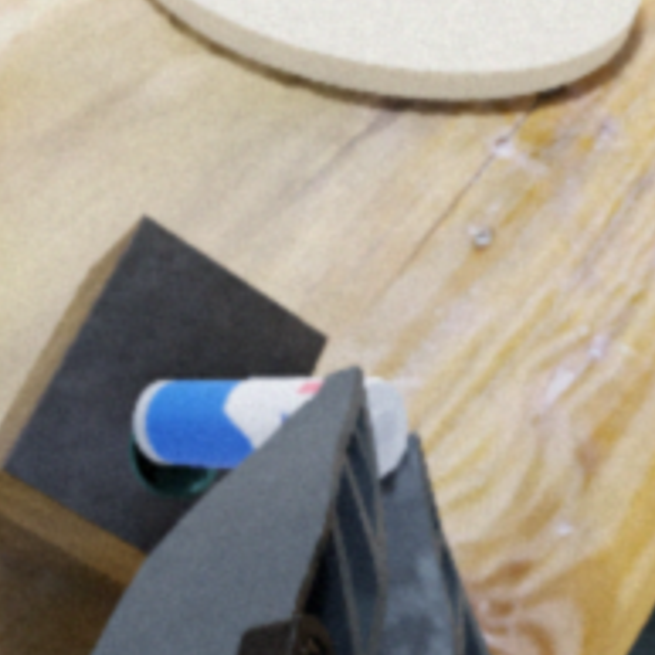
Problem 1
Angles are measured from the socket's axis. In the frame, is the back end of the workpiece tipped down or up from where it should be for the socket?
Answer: down
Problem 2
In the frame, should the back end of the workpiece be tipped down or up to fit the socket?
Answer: up
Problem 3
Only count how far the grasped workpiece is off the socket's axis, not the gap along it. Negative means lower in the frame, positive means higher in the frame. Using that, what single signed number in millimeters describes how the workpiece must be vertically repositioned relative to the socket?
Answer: -5.8 mm
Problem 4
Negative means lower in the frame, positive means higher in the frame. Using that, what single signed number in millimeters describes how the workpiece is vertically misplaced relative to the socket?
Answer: +5.8 mm
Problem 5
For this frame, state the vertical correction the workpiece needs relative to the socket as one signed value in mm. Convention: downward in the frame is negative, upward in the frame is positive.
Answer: -5.8 mm
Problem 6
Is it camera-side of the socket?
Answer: Yes.
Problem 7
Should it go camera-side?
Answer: No.
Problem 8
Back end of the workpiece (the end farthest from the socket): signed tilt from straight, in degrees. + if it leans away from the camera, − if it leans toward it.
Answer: 12°
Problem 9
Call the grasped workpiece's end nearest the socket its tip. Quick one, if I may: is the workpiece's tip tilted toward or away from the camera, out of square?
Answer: Toward
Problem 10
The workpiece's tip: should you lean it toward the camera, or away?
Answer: away
